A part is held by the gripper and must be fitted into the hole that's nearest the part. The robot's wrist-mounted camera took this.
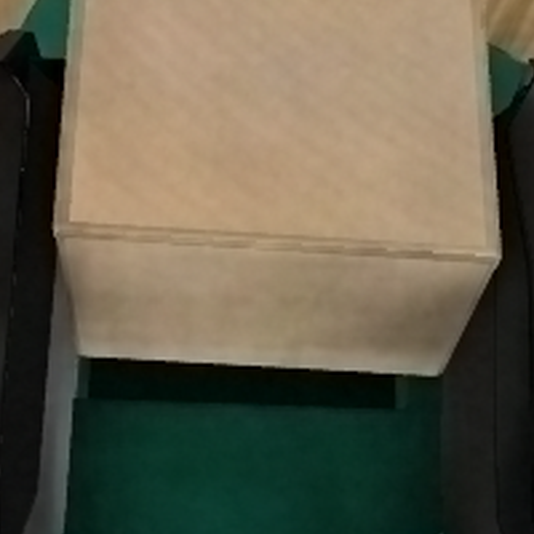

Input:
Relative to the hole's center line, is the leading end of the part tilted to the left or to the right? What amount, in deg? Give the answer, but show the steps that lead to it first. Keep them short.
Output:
Leading end at (261, 199)
30 mm back along its center line: (286, 44)
If it were straight, that would be at (255, 44)
The difference has a component of 30.9 px to the right
At about 13.93 px/mm, that's 30.9 / 13.93 = 2.2 mm
Its back end leans asin(2.2 / 30) = 4° that way, so its leading end points to the left
Answer: left, 4°

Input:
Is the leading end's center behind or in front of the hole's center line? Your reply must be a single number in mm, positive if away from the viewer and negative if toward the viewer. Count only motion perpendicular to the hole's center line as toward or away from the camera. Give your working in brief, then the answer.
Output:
Leading end at (261, 199), hole at (238, 246)
Gap along the axis ≈ 19.0 mm
Pushed straight in, it lands at (264, 271)
Its miss has a component of 26.7 px toward the viewer
Scale that way ≈ 9.89 px/mm
Offset = 26.7 / 9.89 = 2.7 mm
Answer: -2.7

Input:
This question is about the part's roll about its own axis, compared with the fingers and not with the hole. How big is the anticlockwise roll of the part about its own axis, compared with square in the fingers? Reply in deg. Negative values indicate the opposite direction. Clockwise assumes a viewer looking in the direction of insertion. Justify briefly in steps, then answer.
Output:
Across its leading end, its midline runs from (84, 189) to (439, 208)
Square in the fingers, that would run from (84, 189) to (439, 208)
So it's rolled about 0°
Answer: 0
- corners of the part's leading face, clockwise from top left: (97, 38), (433, 55), (445, 379), (70, 358)
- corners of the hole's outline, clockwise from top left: (87, 99), (400, 105), (407, 410), (63, 398)
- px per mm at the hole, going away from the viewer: 9.8
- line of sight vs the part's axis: 22°
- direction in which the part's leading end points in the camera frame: [-0.01, 0.52, 0.85]
